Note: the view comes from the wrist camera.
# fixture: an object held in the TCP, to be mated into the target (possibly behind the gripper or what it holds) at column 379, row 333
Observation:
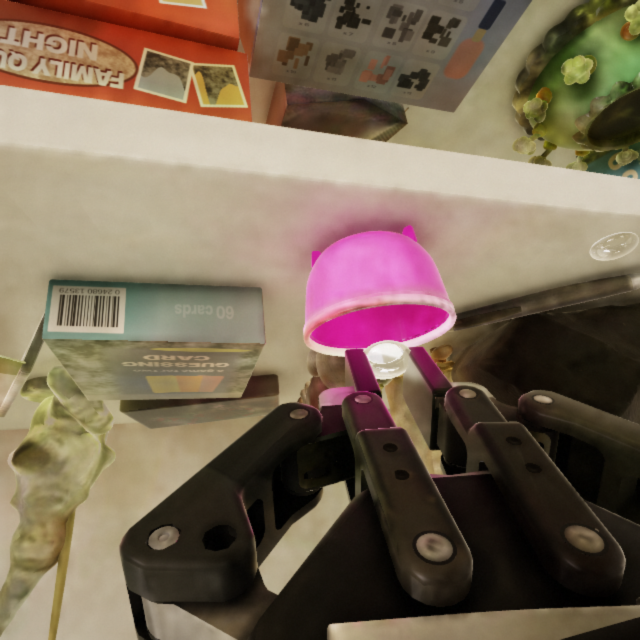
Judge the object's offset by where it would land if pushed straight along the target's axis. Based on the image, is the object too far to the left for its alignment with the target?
No
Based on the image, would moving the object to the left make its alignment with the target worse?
No
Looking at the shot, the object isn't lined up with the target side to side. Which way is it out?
Right
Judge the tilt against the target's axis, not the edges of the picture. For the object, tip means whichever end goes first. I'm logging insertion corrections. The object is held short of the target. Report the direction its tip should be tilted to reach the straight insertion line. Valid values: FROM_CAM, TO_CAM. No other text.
TO_CAM
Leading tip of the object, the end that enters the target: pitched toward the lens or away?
Away
